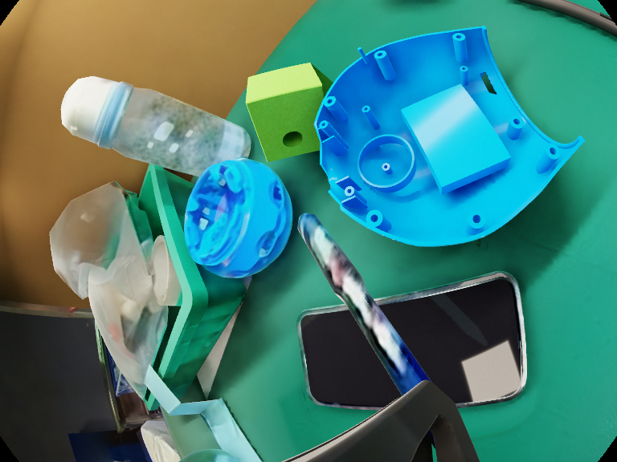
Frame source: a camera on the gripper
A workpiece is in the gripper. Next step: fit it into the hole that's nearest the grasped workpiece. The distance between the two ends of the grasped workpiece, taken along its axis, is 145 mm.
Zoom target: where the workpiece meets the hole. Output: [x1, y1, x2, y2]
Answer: [150, 50, 410, 310]
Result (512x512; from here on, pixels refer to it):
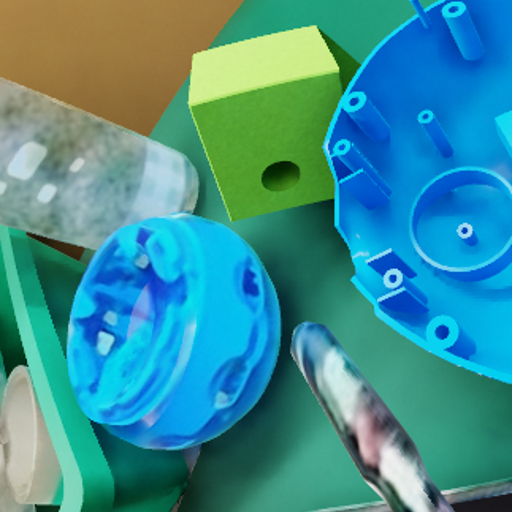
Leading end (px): [302, 330]
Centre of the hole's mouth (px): [281, 176]
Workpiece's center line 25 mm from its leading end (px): [340, 386]
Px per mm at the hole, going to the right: 2.7
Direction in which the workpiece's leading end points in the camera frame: [-0.38, -0.58, 0.72]
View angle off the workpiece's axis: 40.7°
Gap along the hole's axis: 74.4 mm
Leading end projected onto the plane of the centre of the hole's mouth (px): [274, 175]
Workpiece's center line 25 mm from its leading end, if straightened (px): [316, 409]
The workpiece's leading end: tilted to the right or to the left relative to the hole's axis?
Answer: Left
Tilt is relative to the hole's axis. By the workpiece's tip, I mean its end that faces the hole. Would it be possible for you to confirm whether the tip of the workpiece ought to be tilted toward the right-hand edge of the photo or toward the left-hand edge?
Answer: It ought to be tilted toward the right-hand edge.
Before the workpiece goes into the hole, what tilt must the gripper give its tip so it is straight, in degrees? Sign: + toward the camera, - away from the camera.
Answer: +14.5°
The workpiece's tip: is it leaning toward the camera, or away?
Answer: away
